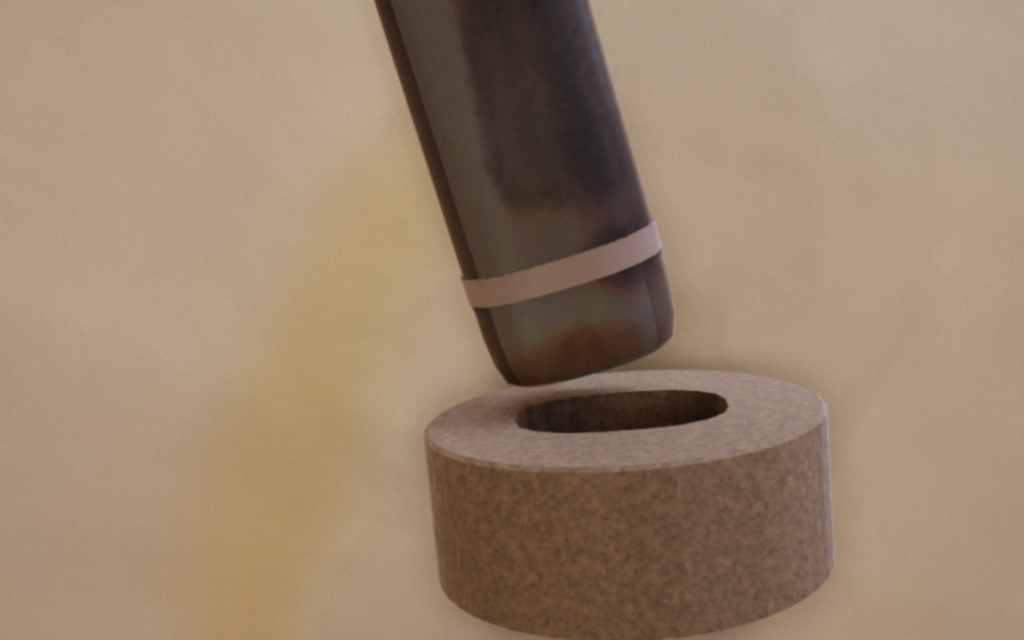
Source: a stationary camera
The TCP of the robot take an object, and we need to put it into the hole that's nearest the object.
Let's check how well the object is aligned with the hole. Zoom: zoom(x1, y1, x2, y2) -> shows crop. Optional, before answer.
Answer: zoom(420, 0, 960, 540)
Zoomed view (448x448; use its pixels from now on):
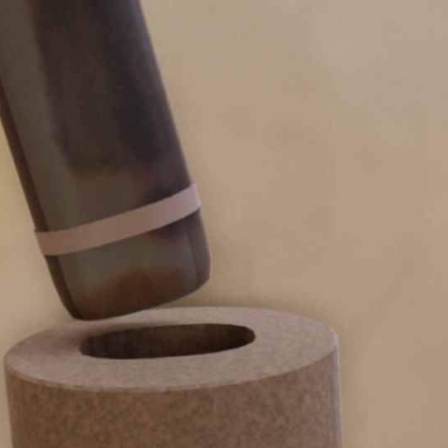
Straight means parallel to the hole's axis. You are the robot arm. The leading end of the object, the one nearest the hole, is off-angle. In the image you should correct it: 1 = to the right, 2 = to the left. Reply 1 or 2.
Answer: 2
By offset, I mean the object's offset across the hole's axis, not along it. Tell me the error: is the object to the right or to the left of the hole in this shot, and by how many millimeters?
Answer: To the left, 4.0 millimeters
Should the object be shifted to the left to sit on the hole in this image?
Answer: No
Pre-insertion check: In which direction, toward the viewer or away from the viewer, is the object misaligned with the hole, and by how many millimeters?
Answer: Away from the viewer, 8.1 mm
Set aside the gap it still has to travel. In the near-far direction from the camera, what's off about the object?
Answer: It's too far from the camera.
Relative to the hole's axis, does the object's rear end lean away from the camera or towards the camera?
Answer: towards
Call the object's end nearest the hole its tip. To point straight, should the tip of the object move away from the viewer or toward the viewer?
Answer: toward
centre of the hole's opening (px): [166, 340]
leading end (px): [141, 296]
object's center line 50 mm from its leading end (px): [64, 44]
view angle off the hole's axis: 77°
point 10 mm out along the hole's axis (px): [162, 287]
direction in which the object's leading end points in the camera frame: [0.30, 0.93, 0.23]
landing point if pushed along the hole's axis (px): [144, 332]
